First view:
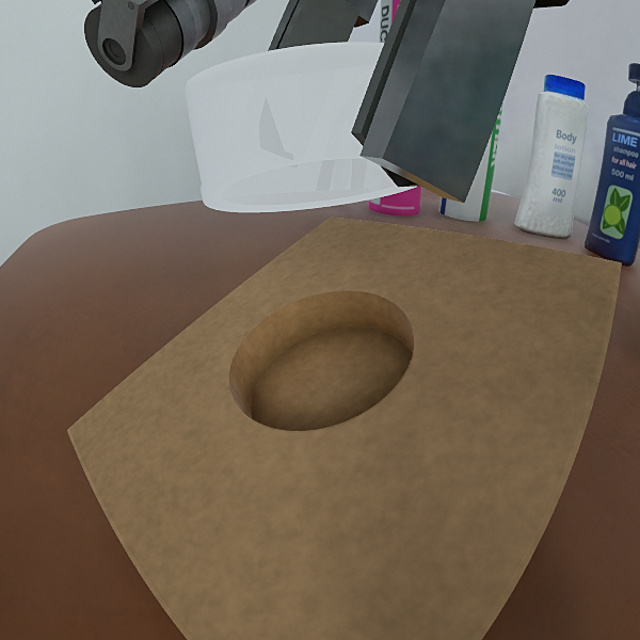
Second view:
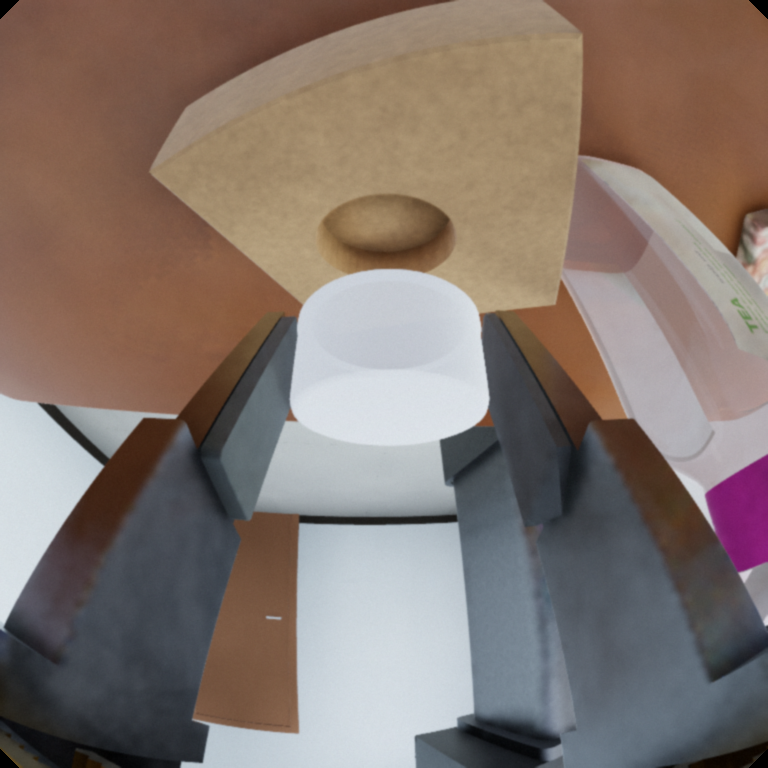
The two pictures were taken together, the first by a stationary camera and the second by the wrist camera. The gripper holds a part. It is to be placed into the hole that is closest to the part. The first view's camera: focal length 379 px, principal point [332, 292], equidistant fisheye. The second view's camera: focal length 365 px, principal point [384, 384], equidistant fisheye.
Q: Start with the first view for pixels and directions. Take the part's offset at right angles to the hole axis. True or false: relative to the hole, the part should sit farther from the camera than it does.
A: False
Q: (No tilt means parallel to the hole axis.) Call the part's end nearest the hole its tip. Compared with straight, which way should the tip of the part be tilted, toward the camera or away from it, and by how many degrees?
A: Away from the camera, 4°
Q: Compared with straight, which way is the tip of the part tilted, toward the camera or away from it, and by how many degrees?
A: Toward the camera, 4°
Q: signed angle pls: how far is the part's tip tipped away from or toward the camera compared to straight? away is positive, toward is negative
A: -4°
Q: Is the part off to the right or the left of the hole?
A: It's off to the right.
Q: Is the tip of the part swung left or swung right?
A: It's swung left.
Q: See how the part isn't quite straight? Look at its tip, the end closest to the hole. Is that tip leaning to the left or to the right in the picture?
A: Left
